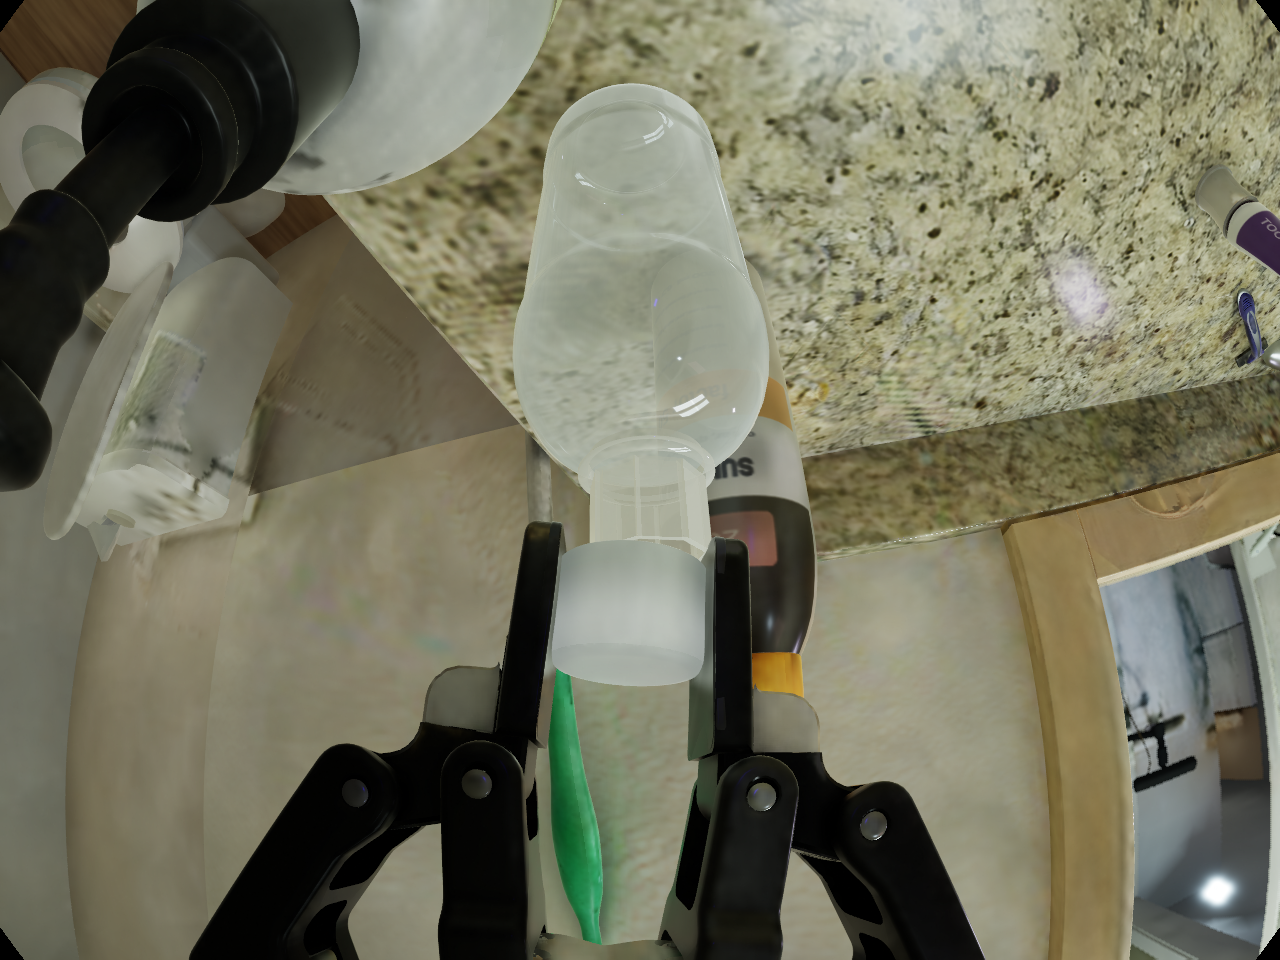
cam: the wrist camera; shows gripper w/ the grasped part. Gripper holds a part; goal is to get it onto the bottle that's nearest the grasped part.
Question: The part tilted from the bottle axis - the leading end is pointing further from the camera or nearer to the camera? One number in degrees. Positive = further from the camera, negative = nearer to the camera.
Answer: 6.4
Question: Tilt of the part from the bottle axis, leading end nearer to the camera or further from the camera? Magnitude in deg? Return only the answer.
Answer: Further, 6.4°
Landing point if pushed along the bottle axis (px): [631, 561]
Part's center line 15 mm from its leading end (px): [627, 649]
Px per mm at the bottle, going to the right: 5.3
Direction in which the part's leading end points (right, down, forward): [0.05, -0.83, 0.56]
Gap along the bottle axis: 2.6 mm
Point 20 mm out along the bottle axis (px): [655, 662]
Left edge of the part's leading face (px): [557, 570]
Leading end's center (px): [631, 574]
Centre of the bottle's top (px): [650, 558]
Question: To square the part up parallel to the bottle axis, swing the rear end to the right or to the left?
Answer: Right
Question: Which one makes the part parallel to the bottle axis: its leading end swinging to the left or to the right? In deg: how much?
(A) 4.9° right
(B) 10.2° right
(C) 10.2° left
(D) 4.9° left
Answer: D
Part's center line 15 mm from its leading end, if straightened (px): [634, 651]
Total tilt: 8.0°
